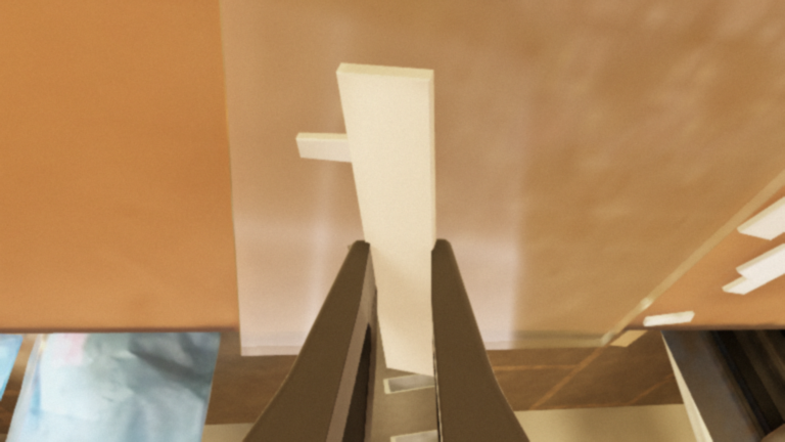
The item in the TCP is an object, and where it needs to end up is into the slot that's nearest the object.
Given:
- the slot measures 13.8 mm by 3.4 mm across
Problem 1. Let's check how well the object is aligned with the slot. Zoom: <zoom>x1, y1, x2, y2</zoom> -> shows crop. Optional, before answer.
<zoom>320, 260, 490, 430</zoom>
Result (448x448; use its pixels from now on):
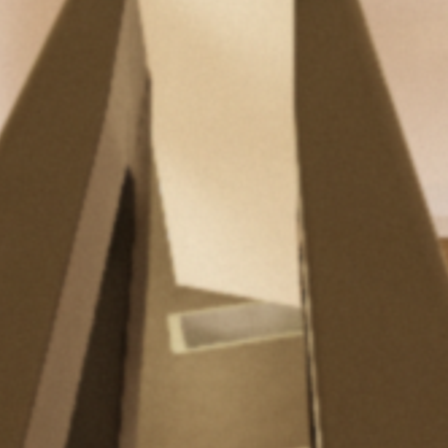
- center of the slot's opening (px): [250, 322]
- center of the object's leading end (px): [242, 285]
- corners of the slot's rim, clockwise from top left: [178, 316], [317, 294], [324, 327], [182, 349]
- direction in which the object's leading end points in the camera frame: [0.08, 0.68, 0.73]
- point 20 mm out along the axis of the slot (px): [241, 235]
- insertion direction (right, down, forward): [0.07, 0.61, 0.79]
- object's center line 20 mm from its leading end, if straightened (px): [232, 193]
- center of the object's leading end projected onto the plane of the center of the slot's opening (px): [244, 295]

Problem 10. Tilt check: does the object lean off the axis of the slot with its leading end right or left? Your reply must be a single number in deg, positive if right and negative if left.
0

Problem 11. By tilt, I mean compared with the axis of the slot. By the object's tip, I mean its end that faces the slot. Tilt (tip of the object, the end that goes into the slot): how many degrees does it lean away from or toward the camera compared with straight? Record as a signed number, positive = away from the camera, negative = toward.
-5°

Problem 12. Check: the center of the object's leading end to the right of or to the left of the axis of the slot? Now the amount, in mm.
0 mm

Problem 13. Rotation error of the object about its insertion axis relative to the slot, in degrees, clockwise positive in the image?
+21

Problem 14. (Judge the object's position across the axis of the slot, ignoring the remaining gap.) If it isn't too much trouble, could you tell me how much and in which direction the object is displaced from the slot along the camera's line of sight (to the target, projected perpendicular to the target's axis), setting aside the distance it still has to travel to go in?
3 mm away from the camera

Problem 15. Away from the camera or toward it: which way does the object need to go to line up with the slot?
toward
